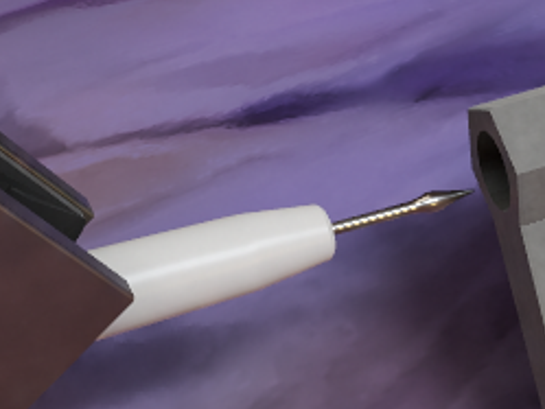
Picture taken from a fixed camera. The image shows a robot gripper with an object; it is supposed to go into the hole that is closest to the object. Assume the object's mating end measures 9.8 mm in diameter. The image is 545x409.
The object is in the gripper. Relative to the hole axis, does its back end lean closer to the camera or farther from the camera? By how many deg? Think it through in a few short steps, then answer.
Leading end at (474, 190)
30 mm back along its center line: (245, 253)
If it were straight, that would be at (245, 257)
The difference has a component of 0.9 px closer to the camera
At about 1.31 px/mm, that's 0.9 / 1.31 = 0.7 mm
Its back end leans asin(0.7 / 30) = 1° that way, so its leading end points farther from the camera
=> 1° closer
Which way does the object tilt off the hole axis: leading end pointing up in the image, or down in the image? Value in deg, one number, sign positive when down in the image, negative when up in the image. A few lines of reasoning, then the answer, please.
Leading end at (474, 190)
30 mm back along its center line: (245, 253)
If it were straight, that would be at (245, 257)
The difference has a component of 4.6 px up in the image
At about 8.27 px/mm, that's 4.6 / 8.27 = 0.6 mm
Its back end leans asin(0.6 / 30) = 1° that way, so its leading end points down in the image
=> +1
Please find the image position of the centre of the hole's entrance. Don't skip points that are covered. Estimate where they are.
(493, 170)
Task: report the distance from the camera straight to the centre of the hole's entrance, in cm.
24.1 cm
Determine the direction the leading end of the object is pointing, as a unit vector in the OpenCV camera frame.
[0.92, -0.26, 0.28]
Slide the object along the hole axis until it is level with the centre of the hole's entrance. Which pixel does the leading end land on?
(496, 183)
